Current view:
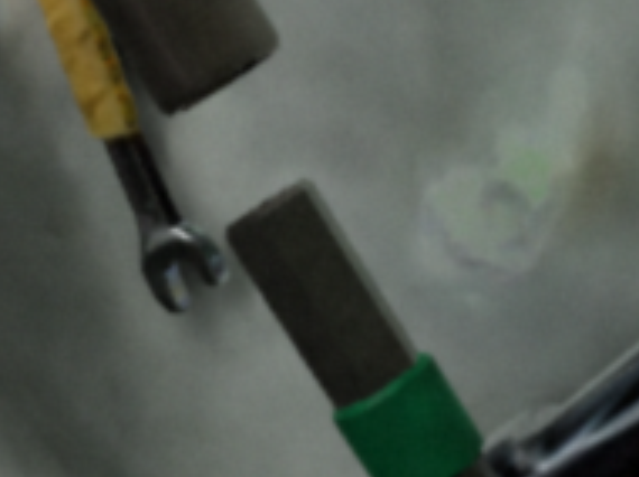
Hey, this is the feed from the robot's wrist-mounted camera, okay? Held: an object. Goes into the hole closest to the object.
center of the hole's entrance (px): (225, 81)
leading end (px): (264, 202)
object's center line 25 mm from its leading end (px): (417, 441)
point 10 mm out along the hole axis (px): (285, 175)
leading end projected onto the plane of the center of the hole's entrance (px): (197, 96)
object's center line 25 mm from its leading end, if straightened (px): (421, 439)

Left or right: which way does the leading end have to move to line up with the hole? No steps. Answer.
right

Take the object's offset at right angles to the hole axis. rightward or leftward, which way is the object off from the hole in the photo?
leftward

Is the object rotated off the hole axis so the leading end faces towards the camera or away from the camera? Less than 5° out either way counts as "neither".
neither

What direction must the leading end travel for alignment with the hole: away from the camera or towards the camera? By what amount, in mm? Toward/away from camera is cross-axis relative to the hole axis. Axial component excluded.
Can't tell exactly from this view: probably between 6.0 mm towards and 13.0 mm away. A closer look or another angle would help.
